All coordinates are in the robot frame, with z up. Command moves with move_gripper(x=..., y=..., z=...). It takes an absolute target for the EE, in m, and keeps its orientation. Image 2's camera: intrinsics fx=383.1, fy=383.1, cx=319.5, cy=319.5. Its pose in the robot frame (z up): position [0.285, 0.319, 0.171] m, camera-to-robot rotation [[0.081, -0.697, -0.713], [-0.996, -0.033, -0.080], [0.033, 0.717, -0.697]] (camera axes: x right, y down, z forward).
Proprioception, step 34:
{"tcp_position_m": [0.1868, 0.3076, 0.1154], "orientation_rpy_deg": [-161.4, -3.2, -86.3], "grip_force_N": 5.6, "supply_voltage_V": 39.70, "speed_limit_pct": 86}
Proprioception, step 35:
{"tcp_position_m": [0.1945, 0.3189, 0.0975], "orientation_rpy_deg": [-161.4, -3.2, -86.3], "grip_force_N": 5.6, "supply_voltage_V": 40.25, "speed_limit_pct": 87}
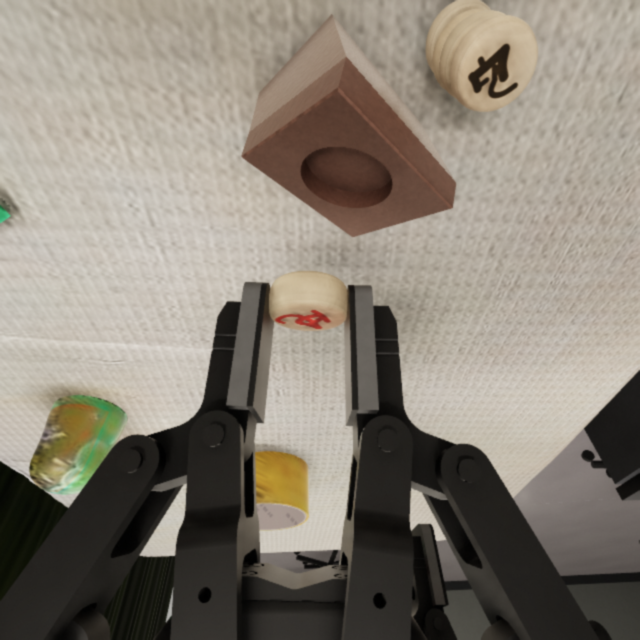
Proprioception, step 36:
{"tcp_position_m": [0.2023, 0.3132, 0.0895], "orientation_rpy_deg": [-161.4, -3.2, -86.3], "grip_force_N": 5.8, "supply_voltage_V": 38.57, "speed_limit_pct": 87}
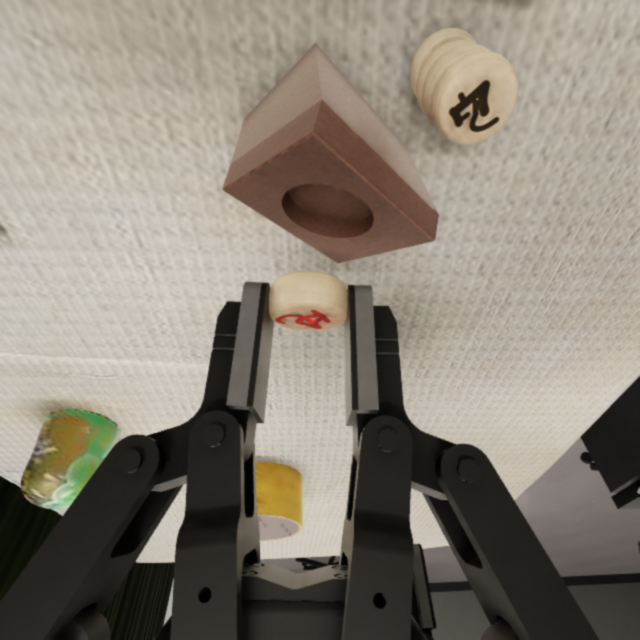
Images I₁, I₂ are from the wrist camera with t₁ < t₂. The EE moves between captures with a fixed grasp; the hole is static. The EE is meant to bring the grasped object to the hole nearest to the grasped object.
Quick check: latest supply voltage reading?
38.57 V
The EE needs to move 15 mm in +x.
move_gripper(x=0.2173, y=0.3132, z=0.0895)
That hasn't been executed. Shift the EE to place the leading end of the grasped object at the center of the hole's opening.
move_gripper(x=0.2168, y=0.3080, z=0.0698)
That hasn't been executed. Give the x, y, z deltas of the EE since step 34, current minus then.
[0.0155, 0.0056, -0.0259]
